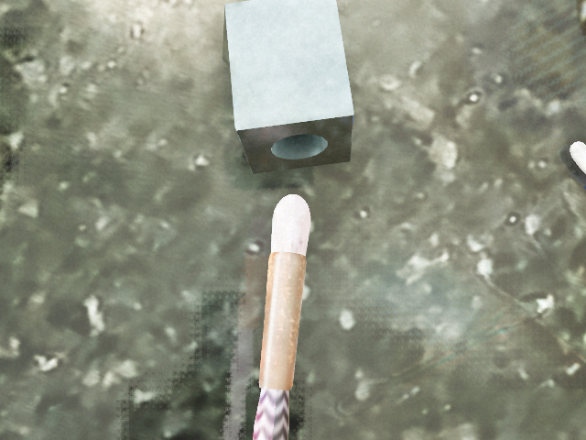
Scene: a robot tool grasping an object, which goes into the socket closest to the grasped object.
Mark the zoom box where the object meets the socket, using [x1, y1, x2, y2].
[170, 40, 460, 330]
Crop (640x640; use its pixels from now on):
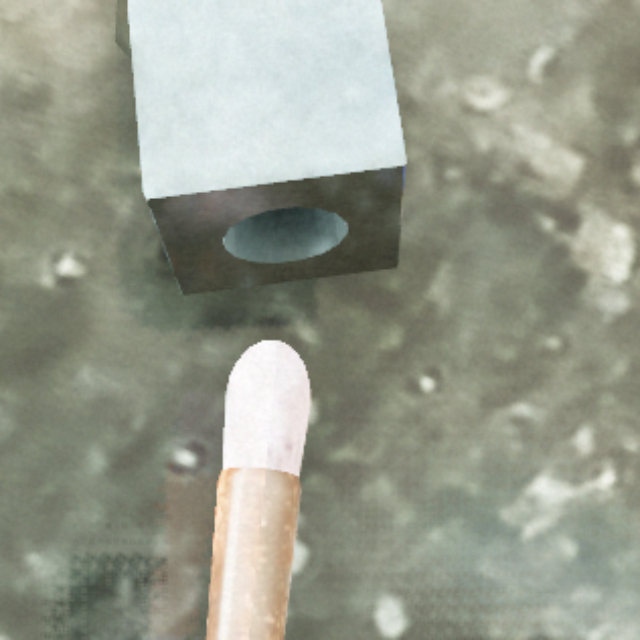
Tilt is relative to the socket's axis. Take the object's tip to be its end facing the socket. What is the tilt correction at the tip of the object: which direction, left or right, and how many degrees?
Left, 12°
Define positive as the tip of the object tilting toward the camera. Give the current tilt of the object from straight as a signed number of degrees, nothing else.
2
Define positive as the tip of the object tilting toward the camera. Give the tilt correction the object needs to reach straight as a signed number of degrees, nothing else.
-2
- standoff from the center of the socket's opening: 13 mm
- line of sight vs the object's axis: 72°
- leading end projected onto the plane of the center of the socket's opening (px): [261, 237]
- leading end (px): [273, 341]
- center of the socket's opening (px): [285, 236]
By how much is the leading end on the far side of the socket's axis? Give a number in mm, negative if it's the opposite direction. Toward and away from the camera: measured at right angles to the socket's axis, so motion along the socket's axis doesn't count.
-1
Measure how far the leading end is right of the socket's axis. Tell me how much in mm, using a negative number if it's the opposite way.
-3
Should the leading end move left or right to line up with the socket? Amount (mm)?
right, 3 mm
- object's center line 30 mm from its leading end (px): [248, 608]
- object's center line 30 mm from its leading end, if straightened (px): [304, 606]
